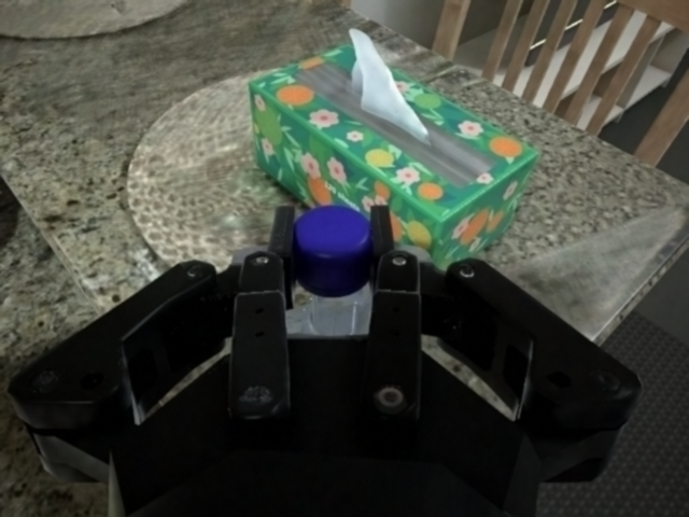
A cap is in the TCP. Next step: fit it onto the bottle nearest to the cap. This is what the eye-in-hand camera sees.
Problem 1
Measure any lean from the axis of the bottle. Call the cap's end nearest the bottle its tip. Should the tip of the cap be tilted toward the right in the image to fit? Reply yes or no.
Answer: no

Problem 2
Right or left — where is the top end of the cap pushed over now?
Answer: It is pushed over to the left.

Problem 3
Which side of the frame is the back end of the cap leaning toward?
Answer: Left

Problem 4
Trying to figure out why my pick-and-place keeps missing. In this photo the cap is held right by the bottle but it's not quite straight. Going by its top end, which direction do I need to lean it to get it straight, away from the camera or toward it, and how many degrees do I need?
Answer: Toward the camera, 5°

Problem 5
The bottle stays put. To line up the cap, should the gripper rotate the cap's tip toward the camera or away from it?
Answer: Rotate the tip 5° away from the camera.

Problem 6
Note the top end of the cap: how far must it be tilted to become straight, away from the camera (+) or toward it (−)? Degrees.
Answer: -5°

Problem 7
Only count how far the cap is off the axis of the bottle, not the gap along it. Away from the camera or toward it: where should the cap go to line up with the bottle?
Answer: Toward it

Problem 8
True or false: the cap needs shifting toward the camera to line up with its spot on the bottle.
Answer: True

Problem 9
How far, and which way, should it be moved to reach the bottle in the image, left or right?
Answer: 3.8 mm right
